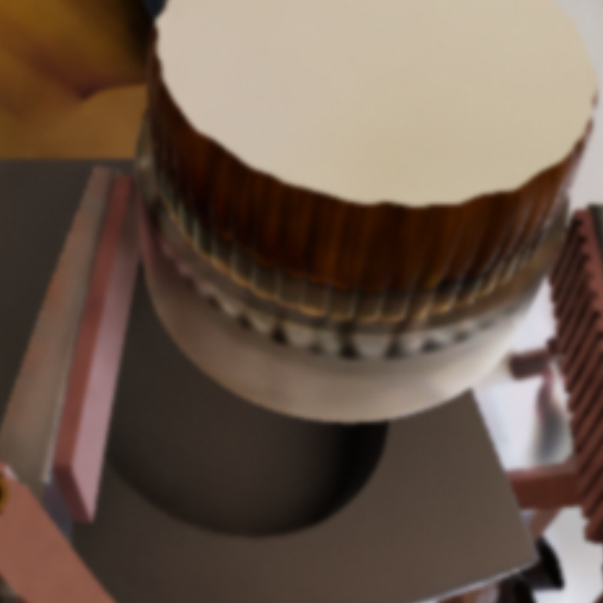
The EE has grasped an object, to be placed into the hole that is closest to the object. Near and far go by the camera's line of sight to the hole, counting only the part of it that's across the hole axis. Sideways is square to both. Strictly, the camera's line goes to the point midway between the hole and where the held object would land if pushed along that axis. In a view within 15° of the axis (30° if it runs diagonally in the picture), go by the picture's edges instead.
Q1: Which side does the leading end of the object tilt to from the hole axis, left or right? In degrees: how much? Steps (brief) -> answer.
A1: Leading end at (340,248)
50 mm back along its center line: (373,67)
If it were straight, that would be at (470,96)
The difference has a component of 90.8 px left
At about 5.88 px/mm, that's 90.8 / 5.88 = 15.4 mm
Its tail end leans asin(15.4 / 50) = 18° that way, so its leading end points right
=> 18 degrees right
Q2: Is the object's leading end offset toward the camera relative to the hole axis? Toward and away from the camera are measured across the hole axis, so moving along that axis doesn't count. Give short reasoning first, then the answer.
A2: Leading end at (340,248), hole at (237,370)
Gap along the axis ≈ 49.5 mm
Pushed straight in, it lands at (251,351)
Its miss has a component of 23.4 px away from the camera
Scale that way ≈ 3.33 px/mm
Offset = 23.4 / 3.33 = 7.0 mm
=> No
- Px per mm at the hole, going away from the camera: 3.4
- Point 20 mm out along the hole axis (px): (269,334)
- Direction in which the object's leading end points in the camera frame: [-0.13, 0.61, 0.78]
